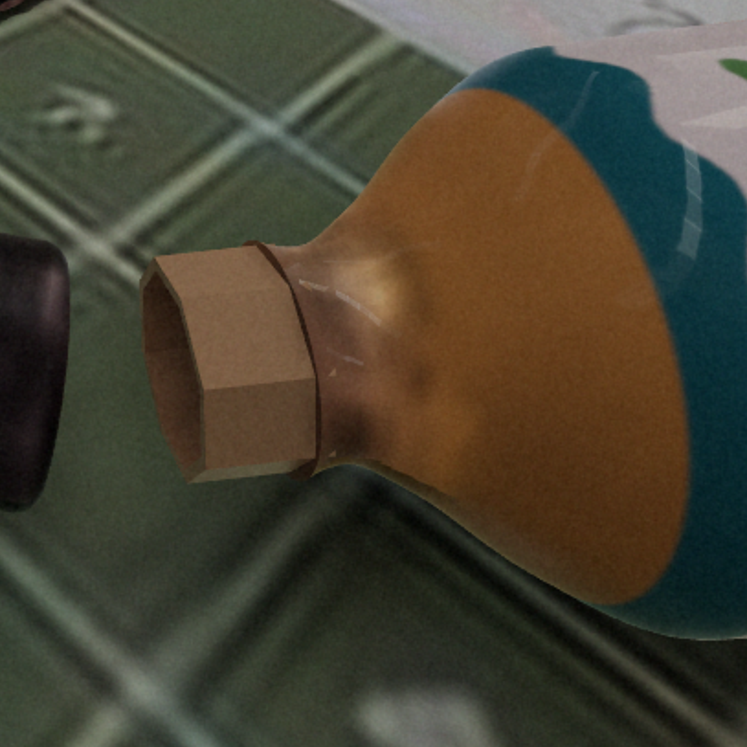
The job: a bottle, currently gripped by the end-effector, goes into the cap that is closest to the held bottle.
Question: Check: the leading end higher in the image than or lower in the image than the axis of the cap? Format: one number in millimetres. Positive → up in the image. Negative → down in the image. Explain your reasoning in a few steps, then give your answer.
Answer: Leading end at [169, 368], cap at [47, 375]
Gap along the axis ≈ 13.2 mm
Pushed straight in, it lands at [51, 347]
Its miss has a component of 28.4 px up in the image
Scale that way ≈ 9.14 px/mm
Offset = 28.4 / 9.14 = 3.1 mm
Answer: 3.1
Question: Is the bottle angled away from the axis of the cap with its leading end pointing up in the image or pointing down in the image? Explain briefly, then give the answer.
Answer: Leading end at [169, 368]
50 mm back along its center line: [609, 323]
If it were straight, that would be at [633, 454]
The difference has a component of 127.3 px up in the image
At about 9.36 px/mm, that's 127.3 / 9.36 = 13.6 mm
Its rear end leans asin(13.6 / 50) = 16° that way, so its leading end points down in the image
Answer: Down
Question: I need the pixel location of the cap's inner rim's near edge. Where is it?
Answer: [64, 379]
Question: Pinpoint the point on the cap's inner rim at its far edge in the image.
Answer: [33, 371]
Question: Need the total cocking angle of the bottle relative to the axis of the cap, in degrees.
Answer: 16
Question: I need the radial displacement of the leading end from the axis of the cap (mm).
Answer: 3.2
